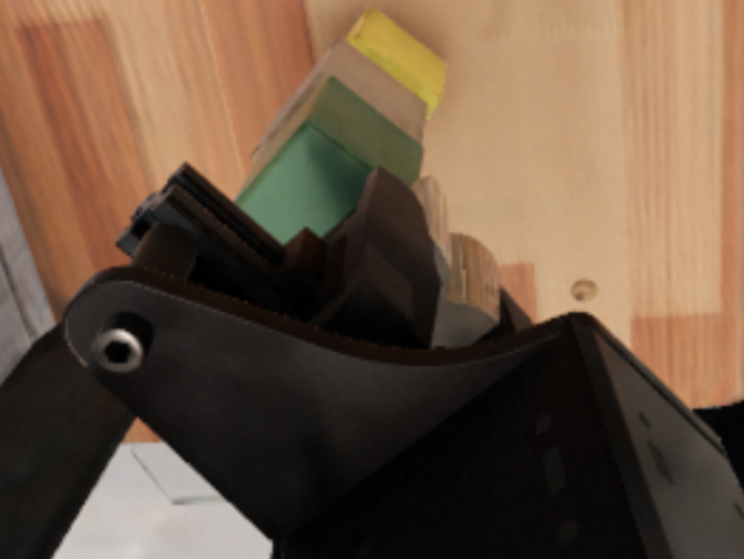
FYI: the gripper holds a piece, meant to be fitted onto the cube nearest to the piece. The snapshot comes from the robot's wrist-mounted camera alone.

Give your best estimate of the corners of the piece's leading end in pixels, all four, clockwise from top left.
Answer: (327, 232), (429, 169), (498, 261), (399, 318)

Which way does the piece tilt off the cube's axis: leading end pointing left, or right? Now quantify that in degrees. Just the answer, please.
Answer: 3° left

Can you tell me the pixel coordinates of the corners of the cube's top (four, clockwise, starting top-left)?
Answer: (306, 118), (420, 204), (333, 295), (222, 217)

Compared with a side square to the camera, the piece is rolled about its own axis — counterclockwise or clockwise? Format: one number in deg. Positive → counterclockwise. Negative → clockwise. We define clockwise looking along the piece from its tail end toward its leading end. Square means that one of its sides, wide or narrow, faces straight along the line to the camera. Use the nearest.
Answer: 36

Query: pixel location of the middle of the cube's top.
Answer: (320, 211)

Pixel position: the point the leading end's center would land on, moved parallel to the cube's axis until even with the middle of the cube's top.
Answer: (416, 230)

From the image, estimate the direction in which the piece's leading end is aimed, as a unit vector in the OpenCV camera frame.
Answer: [-0.02, -0.38, 0.92]

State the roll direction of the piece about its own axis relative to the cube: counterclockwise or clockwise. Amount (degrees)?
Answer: 16° clockwise

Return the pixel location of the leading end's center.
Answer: (414, 247)
